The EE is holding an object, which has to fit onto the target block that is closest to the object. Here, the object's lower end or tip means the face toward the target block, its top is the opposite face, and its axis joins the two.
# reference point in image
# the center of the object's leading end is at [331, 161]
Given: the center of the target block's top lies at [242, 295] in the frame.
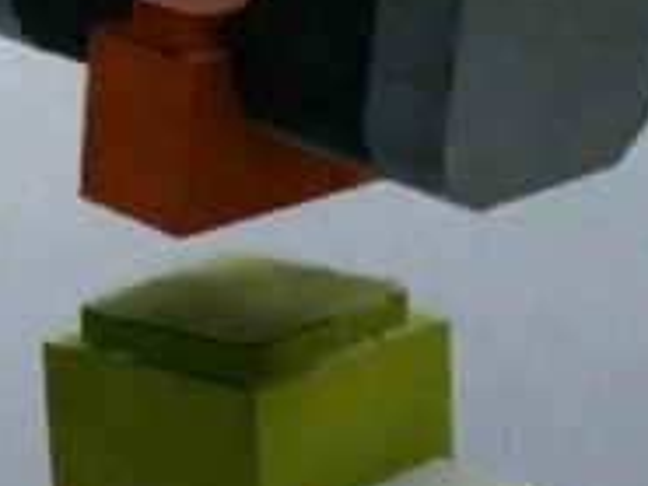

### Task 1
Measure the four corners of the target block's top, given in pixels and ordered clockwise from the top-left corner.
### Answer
[61, 305], [235, 246], [425, 284], [251, 349]
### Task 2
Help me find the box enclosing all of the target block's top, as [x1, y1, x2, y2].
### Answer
[61, 246, 425, 349]
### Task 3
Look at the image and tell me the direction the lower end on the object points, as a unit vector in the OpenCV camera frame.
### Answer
[-0.04, 0.92, 0.39]
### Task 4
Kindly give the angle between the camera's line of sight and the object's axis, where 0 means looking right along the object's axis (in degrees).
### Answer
70.6
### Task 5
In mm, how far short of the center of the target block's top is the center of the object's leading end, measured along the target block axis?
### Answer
5.4 mm
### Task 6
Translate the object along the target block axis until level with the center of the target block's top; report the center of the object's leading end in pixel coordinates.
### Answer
[335, 253]
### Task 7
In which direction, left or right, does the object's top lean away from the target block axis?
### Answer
right
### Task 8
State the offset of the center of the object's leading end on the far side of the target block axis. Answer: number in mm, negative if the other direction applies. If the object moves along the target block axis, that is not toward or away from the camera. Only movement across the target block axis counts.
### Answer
+7.3
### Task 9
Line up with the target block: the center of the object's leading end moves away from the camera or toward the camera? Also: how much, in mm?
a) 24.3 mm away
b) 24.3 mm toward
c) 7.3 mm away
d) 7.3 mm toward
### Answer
d
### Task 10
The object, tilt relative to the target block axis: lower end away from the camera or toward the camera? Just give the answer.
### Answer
away
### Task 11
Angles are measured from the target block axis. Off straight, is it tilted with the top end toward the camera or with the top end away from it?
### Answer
Top toward
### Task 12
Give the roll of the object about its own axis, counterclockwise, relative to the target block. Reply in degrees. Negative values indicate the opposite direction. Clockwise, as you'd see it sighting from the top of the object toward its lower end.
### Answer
-1.3
